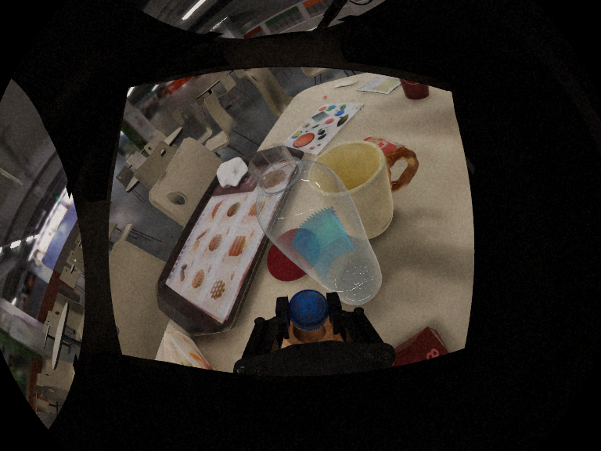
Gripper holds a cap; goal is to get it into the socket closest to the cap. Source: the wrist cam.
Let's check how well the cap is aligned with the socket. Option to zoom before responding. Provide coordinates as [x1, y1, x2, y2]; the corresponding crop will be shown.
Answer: [250, 270, 350, 370]
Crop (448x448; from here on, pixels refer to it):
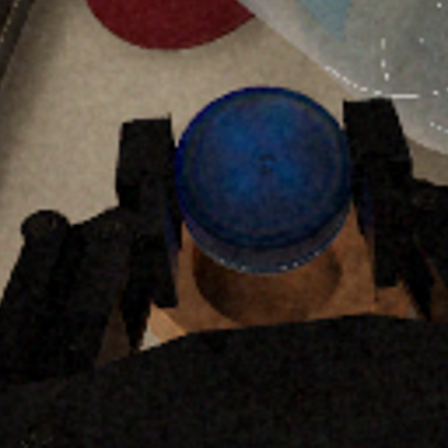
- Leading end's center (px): (264,195)
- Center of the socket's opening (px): (267,258)
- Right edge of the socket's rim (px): (343,255)
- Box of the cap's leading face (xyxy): [179, 119, 349, 275]
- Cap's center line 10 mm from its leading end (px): (263,176)
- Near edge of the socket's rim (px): (269,328)
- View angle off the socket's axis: 24 degrees
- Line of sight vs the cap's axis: 20 degrees
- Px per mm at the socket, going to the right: 4.7
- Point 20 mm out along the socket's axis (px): (266,219)
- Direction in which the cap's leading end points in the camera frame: [0.05, 0.68, 0.74]
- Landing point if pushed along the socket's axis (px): (266,267)
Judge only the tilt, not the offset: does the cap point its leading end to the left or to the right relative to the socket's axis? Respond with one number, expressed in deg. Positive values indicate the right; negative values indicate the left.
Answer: 0
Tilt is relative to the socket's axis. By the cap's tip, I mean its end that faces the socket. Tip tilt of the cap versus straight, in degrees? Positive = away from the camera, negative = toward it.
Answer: +7°
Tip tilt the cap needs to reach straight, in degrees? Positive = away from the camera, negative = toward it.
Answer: -7°
